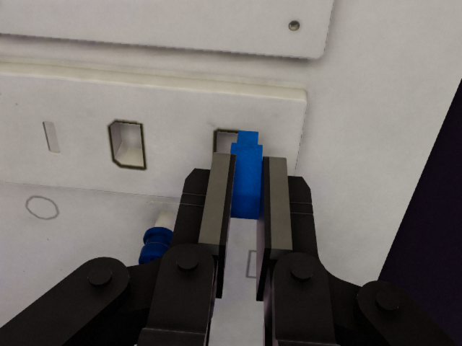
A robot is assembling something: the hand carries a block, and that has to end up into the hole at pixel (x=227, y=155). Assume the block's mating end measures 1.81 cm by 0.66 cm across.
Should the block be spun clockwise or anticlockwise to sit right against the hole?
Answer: clockwise
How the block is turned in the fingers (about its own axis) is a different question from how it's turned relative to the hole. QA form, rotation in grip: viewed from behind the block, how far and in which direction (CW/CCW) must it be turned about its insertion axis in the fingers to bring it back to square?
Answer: 3° CW
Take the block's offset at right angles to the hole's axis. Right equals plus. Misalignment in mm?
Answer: 7 mm
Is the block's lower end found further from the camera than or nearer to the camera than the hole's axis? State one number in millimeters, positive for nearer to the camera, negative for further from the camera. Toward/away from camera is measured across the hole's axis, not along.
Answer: 12
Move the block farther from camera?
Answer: Yes
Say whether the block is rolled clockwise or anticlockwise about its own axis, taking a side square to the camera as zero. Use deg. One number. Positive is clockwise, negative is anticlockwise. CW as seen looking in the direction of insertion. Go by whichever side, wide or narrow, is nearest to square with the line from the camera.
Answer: -2
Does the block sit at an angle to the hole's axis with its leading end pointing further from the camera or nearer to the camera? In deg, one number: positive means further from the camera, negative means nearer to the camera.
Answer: 0
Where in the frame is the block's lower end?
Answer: [247, 152]
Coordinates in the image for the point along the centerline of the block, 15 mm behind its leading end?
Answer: [245, 182]
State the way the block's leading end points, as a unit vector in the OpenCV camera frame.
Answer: [0.07, -0.64, 0.76]
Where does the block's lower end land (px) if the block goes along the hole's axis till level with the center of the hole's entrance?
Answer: [249, 130]
